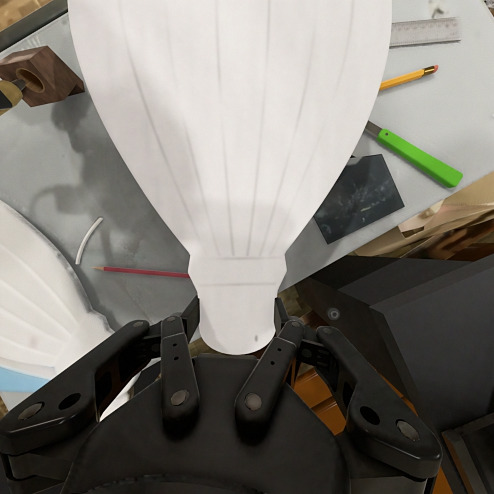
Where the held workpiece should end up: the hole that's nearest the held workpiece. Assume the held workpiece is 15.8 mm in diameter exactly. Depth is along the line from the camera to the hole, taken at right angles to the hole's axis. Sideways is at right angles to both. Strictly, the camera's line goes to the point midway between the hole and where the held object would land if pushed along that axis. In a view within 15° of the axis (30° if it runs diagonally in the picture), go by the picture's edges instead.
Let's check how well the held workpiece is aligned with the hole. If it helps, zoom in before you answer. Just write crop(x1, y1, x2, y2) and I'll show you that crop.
crop(0, 40, 100, 140)
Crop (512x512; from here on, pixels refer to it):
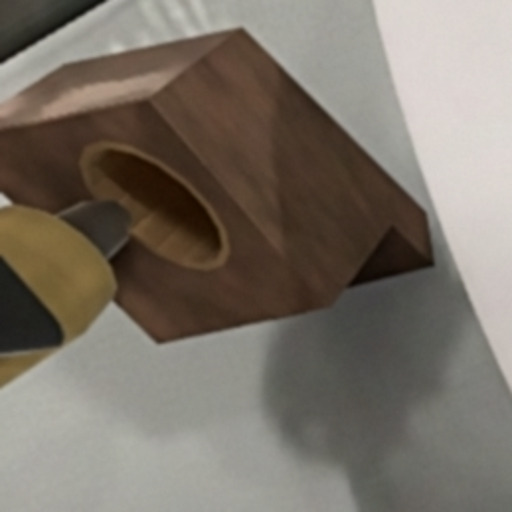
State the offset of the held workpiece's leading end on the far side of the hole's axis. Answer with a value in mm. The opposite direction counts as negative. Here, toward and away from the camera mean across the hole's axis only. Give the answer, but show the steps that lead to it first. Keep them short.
Leading end at (119, 211), hole at (157, 208)
Gap along the axis ≈ 5.5 mm
Pushed straight in, it lands at (131, 200)
Its miss has a component of 10.9 px further from the camera
Scale that way ≈ 4.15 px/mm
Offset = 10.9 / 4.15 = 2.6 mm
Final answer: 2.6
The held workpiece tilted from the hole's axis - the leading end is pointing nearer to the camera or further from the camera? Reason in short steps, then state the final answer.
If it were straight, the held workpiece would be seen about 35° from end-on
It's seen about 42° from end-on
Its tail end leans 42 - 35 = 7° further from the camera, so its leading end points nearer to the camera
Final answer: Nearer
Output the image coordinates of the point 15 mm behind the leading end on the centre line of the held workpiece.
(74, 242)
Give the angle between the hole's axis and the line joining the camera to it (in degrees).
34 degrees
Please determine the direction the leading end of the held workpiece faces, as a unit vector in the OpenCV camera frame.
[-0.07, -0.88, 0.47]
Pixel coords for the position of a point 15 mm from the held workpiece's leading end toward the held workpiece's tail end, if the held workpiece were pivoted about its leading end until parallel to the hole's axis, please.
(85, 241)
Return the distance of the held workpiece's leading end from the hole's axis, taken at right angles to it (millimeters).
3.6 mm
